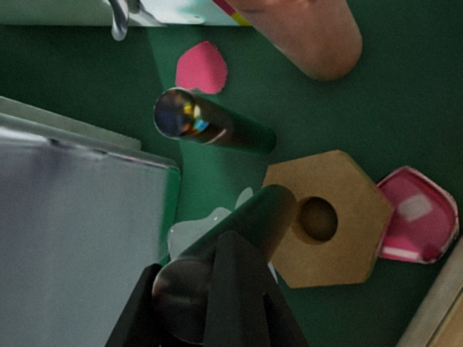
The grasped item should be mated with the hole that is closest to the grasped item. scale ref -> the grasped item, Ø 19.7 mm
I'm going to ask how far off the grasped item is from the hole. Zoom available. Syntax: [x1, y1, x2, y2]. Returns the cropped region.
[190, 110, 380, 300]
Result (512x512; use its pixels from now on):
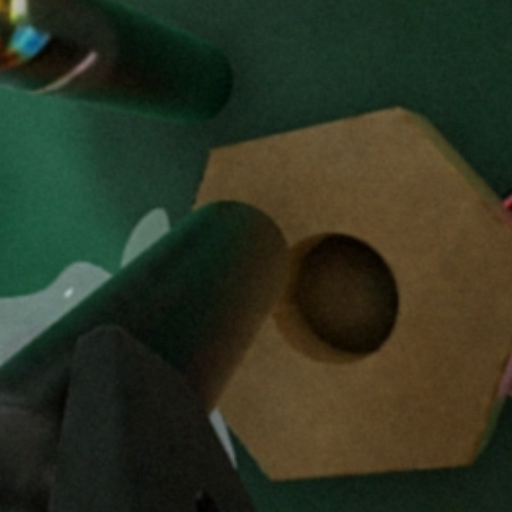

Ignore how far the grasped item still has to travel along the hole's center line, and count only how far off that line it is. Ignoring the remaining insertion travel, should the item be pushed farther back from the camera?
No.

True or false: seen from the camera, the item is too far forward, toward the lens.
False

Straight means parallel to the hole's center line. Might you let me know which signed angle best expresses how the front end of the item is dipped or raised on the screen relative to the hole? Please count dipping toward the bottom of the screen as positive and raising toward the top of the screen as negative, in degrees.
-12°

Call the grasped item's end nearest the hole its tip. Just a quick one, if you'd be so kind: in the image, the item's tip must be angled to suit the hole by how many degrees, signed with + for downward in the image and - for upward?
+12°

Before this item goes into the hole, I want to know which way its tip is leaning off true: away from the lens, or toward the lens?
Away from the lens

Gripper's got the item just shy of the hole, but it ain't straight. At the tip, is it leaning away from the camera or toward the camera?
Away
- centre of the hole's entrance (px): x=331, y=298
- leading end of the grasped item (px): x=230, y=258
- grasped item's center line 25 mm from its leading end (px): x=197, y=296
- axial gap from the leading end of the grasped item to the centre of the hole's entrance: 26.8 mm
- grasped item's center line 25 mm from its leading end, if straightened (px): x=168, y=266
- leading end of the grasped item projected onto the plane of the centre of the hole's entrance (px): x=282, y=252
